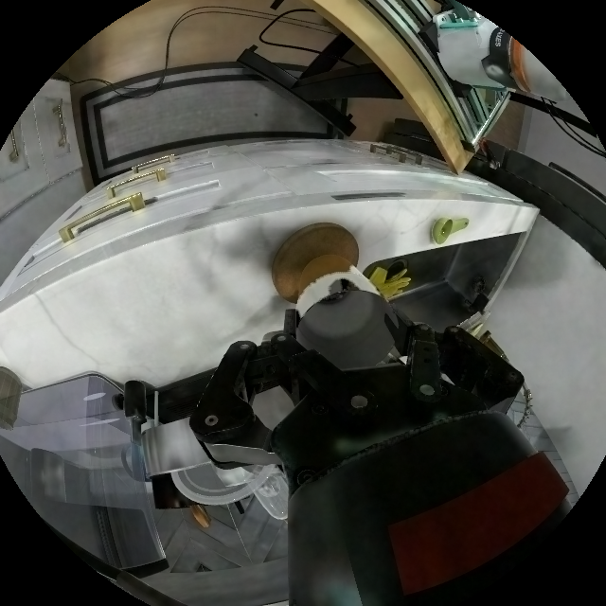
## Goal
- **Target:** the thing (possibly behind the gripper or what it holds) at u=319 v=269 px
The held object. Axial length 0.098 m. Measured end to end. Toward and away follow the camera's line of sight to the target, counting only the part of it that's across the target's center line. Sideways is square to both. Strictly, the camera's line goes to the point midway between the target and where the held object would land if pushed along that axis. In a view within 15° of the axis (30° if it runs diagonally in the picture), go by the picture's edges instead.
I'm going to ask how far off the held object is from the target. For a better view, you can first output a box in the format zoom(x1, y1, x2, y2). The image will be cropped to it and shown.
zoom(220, 180, 410, 370)
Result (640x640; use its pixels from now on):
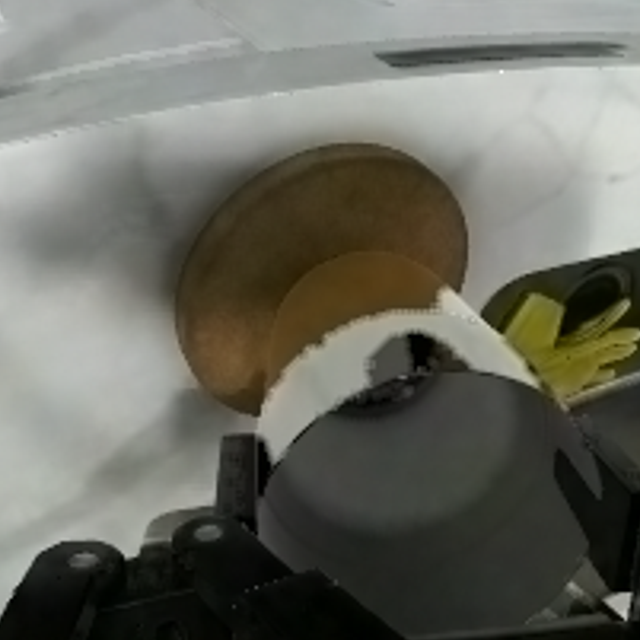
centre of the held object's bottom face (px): [364, 334]
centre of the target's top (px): [336, 301]
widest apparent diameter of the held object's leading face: 160 px
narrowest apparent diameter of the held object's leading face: 147 px
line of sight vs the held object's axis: 24°
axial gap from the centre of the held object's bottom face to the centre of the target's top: 18.6 mm
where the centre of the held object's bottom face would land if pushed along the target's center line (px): [337, 300]
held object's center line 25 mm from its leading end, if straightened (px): [406, 388]
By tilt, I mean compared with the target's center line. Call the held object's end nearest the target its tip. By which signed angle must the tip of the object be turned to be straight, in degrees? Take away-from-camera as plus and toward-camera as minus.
-25°
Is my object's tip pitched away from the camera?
Yes.
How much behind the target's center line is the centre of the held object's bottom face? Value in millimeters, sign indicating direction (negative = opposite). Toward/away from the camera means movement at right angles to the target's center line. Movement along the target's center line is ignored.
-0.2
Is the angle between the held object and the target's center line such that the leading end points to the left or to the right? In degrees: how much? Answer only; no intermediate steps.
7° right
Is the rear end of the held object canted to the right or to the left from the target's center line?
left
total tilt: 26°
